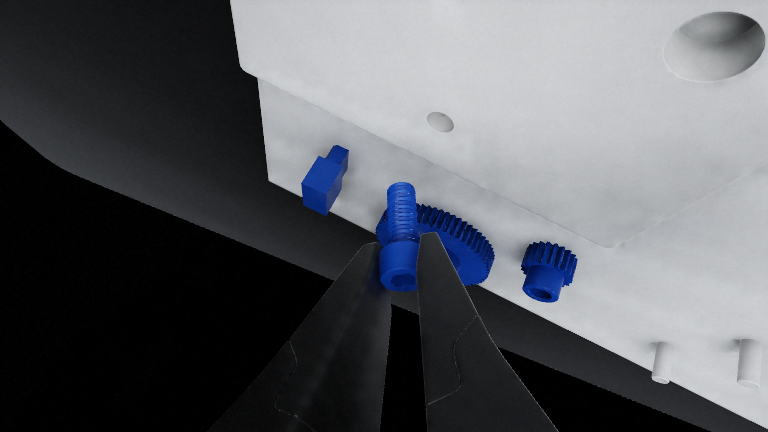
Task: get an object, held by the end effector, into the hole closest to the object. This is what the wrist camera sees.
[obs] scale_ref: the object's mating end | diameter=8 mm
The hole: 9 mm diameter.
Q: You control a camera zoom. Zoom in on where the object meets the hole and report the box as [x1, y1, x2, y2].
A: [270, 60, 520, 310]
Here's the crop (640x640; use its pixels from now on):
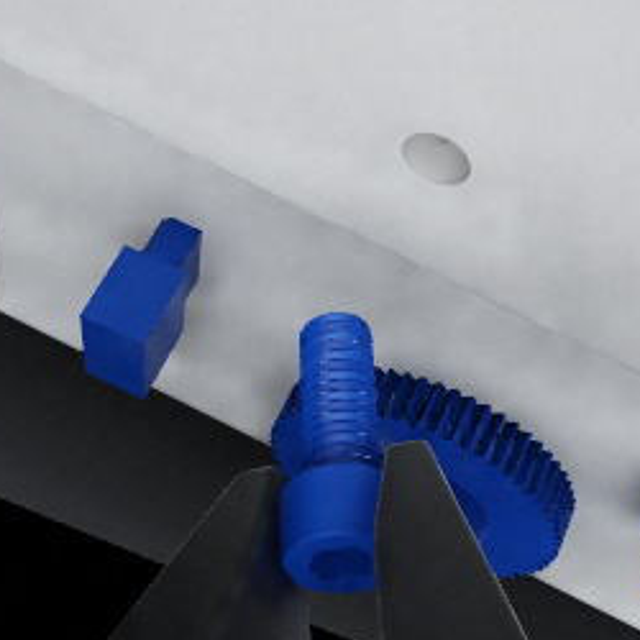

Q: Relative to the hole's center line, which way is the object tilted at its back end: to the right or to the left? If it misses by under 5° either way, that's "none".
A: right

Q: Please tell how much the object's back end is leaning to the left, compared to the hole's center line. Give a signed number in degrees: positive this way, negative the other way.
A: -23

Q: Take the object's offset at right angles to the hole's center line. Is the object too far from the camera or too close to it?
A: Too close to the camera, by 5 mm.

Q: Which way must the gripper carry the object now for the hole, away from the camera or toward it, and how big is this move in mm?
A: Away from the camera, 5 mm.

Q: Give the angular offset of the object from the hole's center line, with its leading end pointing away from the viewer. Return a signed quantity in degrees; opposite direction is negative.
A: 12

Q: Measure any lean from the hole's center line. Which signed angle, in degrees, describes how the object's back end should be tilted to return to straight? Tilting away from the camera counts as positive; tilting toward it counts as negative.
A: +12°
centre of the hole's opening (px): (435, 160)
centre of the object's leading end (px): (335, 335)
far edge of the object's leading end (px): (327, 357)
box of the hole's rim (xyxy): [402, 133, 468, 186]
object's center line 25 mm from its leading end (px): (344, 536)
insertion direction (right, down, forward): [0.41, -0.80, 0.44]
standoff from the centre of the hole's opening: 32 mm
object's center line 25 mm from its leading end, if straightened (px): (237, 528)
